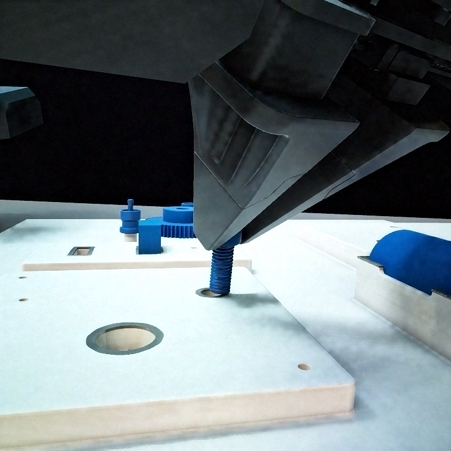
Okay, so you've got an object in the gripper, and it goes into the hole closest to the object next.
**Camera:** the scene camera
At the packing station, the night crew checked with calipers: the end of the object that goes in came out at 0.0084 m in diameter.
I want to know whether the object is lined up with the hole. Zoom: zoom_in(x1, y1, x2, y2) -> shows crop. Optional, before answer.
zoom_in(170, 230, 270, 330)
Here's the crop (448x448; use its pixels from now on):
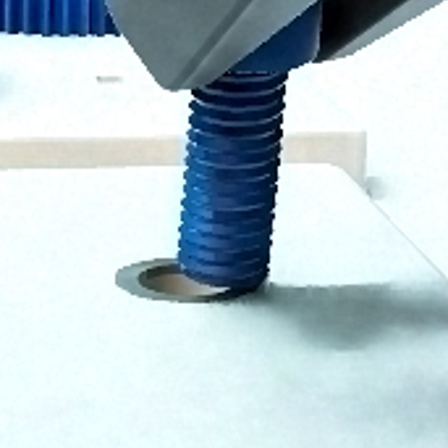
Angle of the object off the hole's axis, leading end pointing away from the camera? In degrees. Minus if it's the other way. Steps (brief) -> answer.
Leading end at (222, 268)
10 mm back along its center line: (230, 161)
If it were straight, that would be at (226, 157)
The difference has a component of 3.6 px towards the camera
At about 2.94 px/mm, that's 3.6 / 2.94 = 1.2 mm
Its upper end leans asin(1.2 / 10) = 7° that way, so its leading end points away from the camera
Answer: 7
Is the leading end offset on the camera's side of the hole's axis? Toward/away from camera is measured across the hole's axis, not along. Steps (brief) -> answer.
Leading end at (222, 268), hole at (186, 279)
Gap along the axis ≈ 1.8 mm
Pushed straight in, it lands at (222, 288)
Its miss has a component of 8.4 px towards the camera
Scale that way ≈ 3.66 px/mm
Offset = 8.4 / 3.66 = 2.3 mm
Answer: yes
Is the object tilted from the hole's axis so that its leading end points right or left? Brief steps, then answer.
Leading end at (222, 268)
10 mm back along its center line: (230, 161)
If it were straight, that would be at (226, 157)
The difference has a component of 4.3 px right
At about 11.57 px/mm, that's 4.3 / 11.57 = 0.4 mm
Its upper end leans asin(0.4 / 10) = 2° that way, so its leading end points left
Answer: left
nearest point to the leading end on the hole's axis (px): (187, 259)
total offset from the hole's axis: 3.9 mm
